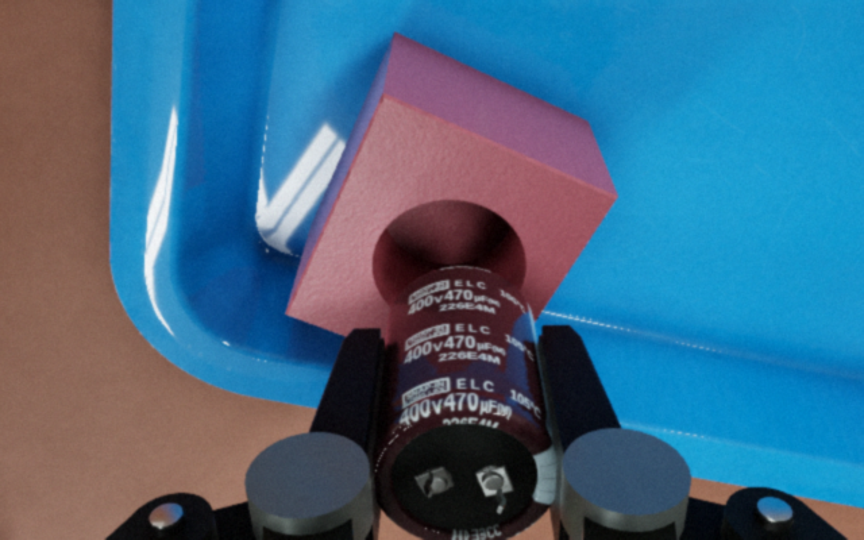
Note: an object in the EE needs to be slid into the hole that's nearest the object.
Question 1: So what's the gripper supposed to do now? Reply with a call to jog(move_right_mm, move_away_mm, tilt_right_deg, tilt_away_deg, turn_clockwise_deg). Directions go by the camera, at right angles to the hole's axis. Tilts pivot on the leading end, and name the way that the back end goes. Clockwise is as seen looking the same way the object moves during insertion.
jog(-2.2, -13.1, 0, 4, 0)
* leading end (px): (460,328)
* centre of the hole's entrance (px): (449,268)
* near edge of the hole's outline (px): (447,199)
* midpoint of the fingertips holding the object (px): (461,373)
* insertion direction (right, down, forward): [0.01, -0.54, 0.84]
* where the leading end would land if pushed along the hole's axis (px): (460,318)
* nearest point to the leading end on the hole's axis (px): (449,277)
